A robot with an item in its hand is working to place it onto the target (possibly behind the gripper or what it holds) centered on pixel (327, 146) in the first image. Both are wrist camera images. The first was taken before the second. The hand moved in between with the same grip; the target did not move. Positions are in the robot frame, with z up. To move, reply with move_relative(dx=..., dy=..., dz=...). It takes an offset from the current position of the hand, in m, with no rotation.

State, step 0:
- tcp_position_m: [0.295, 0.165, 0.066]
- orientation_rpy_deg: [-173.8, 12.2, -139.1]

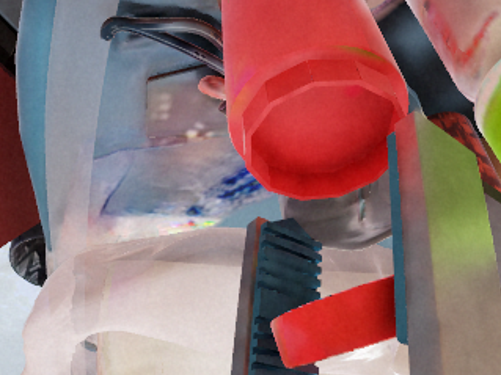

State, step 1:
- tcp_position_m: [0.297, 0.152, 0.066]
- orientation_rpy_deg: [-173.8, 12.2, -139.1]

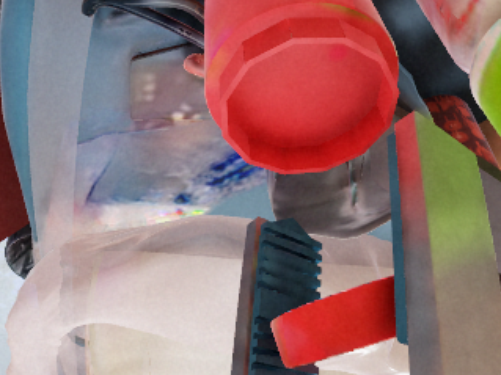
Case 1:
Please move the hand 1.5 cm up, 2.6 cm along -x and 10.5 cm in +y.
move_relative(dx=-0.026, dy=0.105, dz=0.015)
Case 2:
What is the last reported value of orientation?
[-173.8, 12.2, -139.1]
